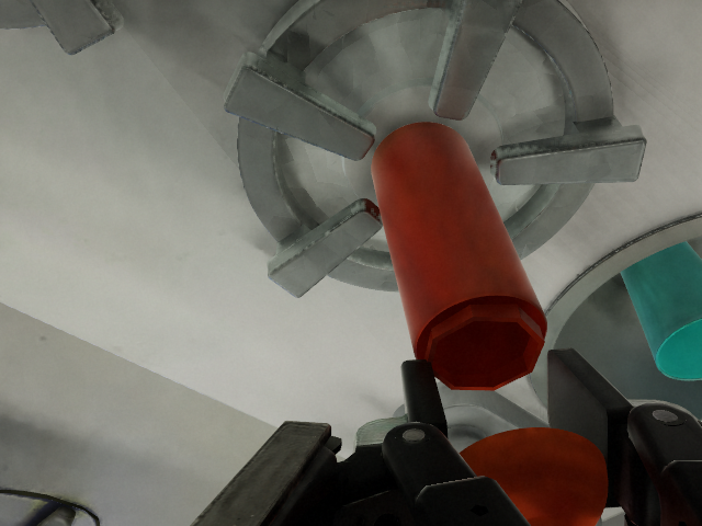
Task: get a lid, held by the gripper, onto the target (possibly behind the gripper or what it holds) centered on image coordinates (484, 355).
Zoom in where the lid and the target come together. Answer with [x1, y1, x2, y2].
[310, 196, 640, 526]
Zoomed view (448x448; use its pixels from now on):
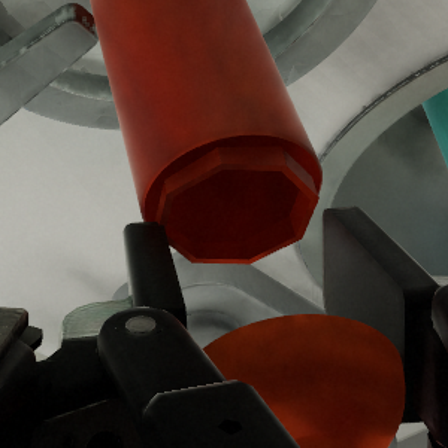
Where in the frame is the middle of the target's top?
(236, 216)
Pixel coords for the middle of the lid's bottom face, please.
(286, 386)
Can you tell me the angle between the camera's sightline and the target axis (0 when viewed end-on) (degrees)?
51.4°
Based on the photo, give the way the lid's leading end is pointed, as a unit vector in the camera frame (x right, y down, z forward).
[-0.01, -0.57, 0.82]
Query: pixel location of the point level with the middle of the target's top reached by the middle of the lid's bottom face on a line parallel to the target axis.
(245, 225)
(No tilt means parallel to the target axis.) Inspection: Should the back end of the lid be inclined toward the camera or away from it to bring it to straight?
The back end should be inclined 6.5° away from the camera.
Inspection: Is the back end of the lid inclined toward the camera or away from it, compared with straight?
The back end is inclined 6.5° toward the camera.
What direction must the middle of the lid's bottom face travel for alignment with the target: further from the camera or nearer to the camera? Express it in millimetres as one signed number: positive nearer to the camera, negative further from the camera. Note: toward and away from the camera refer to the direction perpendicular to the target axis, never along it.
2.9
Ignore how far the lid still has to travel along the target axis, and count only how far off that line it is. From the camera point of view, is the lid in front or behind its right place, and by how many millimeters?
Behind, 2.9 mm
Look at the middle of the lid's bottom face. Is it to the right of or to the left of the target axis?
right
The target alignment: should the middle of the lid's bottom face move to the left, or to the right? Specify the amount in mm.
left, 1.1 mm
